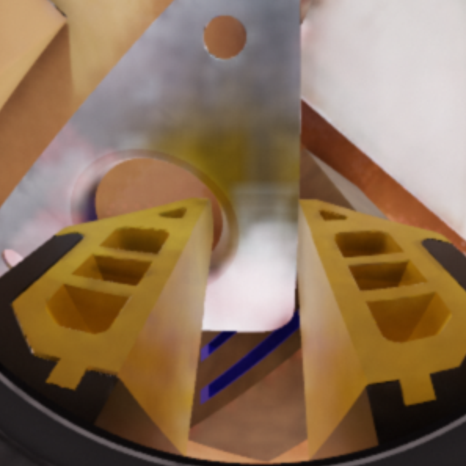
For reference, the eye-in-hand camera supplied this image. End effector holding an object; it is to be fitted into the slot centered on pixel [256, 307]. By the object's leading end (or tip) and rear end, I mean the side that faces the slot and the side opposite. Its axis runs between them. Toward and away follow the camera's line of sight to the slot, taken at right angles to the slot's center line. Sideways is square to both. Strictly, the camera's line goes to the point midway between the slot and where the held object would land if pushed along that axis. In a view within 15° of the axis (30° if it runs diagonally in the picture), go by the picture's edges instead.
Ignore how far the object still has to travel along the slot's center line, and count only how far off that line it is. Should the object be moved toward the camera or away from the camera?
away from the camera

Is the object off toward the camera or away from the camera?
toward the camera

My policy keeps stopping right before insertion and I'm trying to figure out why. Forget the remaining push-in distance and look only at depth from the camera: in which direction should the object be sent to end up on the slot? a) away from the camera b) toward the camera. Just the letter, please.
a

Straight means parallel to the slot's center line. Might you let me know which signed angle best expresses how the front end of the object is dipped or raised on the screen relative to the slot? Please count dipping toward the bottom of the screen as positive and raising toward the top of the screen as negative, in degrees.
+5.3°

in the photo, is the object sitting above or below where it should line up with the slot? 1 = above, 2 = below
2

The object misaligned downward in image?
Yes

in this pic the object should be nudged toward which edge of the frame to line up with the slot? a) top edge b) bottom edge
a

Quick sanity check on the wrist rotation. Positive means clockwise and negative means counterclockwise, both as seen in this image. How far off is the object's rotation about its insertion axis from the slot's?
7.9°

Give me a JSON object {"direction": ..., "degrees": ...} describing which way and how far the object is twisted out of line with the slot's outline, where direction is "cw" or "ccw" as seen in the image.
{"direction": "cw", "degrees": 7.9}
